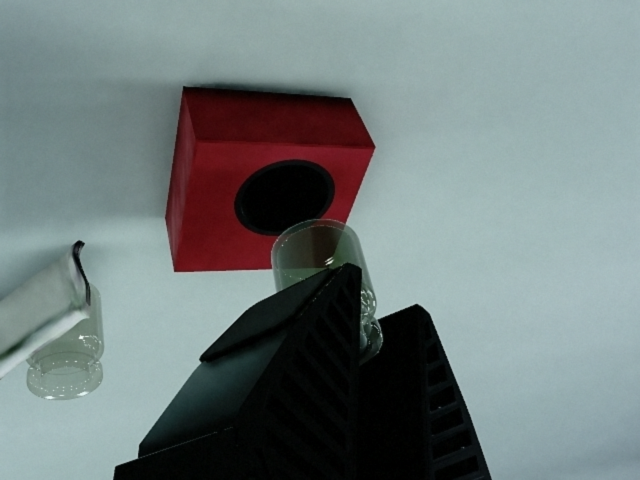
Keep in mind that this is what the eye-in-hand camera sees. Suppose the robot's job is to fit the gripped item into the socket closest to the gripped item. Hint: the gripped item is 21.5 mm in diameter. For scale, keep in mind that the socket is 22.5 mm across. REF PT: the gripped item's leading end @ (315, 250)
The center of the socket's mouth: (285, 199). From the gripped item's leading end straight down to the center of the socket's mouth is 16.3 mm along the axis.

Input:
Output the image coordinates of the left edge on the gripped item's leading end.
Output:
(272, 262)
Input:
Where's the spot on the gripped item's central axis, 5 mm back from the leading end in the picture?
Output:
(318, 265)
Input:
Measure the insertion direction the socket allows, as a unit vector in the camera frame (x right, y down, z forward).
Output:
[-0.27, -0.71, 0.65]
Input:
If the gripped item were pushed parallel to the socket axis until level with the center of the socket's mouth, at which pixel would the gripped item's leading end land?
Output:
(298, 203)
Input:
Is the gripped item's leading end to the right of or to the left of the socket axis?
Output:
right
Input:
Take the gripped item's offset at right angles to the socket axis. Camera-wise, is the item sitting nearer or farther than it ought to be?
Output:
farther
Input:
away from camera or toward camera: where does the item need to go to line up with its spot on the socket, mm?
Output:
toward camera, 3.1 mm
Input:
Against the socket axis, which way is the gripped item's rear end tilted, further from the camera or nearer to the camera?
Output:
nearer
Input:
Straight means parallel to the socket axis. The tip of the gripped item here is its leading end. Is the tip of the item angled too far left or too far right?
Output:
Too far right
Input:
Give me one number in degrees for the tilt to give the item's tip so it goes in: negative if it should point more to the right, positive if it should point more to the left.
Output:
+6°
